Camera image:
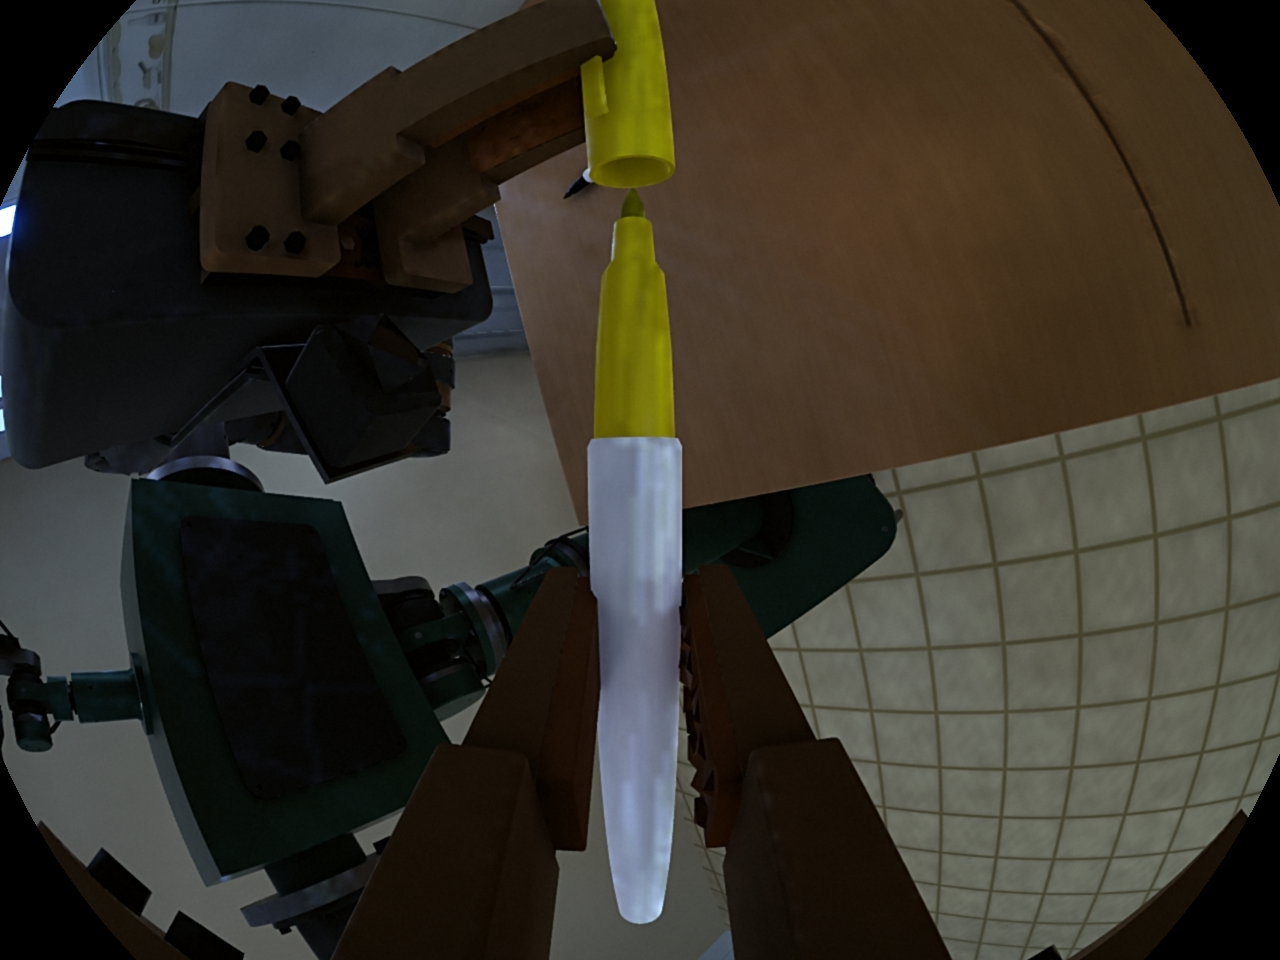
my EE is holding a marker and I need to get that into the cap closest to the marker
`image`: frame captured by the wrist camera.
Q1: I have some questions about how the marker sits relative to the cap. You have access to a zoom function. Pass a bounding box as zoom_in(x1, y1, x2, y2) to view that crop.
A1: zoom_in(480, 80, 770, 370)
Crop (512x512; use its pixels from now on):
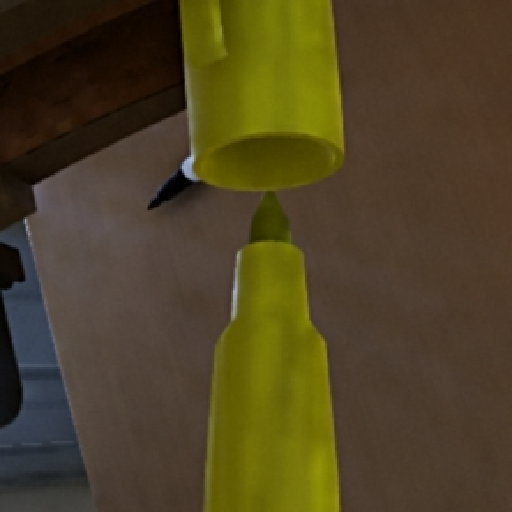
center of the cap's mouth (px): (268, 163)
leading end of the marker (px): (269, 194)
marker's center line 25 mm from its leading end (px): (271, 485)
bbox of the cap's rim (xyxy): [201, 136, 335, 187]
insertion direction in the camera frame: [-0.07, -0.97, -0.22]
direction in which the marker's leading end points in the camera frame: [-0.01, -1.00, -0.04]
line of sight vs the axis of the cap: 66°
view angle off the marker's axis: 58°
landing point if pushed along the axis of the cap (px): (265, 144)
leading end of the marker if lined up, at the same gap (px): (272, 211)

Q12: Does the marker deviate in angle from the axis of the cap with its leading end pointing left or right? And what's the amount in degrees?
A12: right, 3°

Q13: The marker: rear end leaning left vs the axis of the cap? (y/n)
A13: yes

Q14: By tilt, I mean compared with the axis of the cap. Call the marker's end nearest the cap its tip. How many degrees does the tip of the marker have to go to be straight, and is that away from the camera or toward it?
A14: 10°, toward the camera

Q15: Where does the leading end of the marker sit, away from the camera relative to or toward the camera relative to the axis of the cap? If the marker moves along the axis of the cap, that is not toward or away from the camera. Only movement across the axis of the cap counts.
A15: toward

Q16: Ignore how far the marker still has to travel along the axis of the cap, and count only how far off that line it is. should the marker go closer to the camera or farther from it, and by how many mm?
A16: farther from the camera, 4.3 mm
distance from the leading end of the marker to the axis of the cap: 4.3 mm
